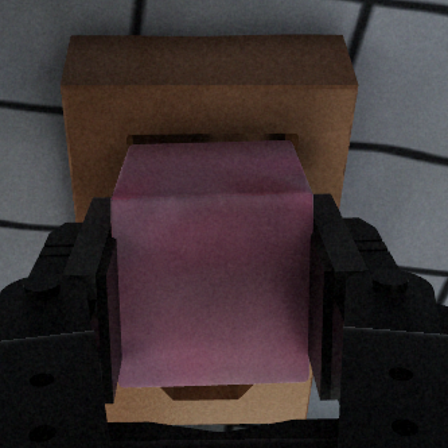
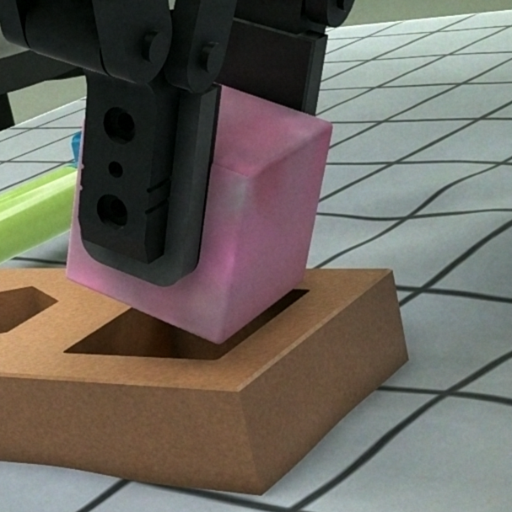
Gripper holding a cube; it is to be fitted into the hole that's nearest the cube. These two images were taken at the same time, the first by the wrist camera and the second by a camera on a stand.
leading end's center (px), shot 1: (211, 222)
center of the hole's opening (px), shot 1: (210, 202)
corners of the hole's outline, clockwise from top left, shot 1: (125, 133), (299, 133), (285, 262), (132, 263)
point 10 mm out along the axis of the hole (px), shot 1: (212, 234)
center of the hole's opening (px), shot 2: (187, 320)
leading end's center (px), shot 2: (186, 281)
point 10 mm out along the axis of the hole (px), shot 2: (176, 273)
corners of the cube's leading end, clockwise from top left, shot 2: (62, 279), (156, 223), (305, 282), (219, 347)
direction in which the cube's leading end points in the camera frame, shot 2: [-0.10, 0.87, 0.48]
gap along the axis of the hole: 0.84 cm
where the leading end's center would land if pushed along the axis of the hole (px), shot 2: (194, 320)
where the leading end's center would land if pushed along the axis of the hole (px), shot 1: (210, 196)
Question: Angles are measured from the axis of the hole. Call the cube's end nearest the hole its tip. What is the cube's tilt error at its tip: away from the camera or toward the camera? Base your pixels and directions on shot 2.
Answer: The tip is off by 13.3° away from the camera.
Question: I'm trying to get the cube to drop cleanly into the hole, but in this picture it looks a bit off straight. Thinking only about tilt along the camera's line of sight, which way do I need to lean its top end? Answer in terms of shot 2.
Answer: Away from the camera
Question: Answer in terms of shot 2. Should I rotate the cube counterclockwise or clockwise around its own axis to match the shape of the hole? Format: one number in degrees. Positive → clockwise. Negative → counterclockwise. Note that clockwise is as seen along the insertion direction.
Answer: 1.6
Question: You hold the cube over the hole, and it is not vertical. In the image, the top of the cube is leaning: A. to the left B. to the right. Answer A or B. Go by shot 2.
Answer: B
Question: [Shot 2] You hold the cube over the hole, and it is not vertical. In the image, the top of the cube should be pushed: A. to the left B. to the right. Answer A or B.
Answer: A
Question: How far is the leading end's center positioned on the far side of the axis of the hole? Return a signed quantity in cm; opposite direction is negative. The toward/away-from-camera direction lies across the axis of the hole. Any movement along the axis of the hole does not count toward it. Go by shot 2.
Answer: -0.10
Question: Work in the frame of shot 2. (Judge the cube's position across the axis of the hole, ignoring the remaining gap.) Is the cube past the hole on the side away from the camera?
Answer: No
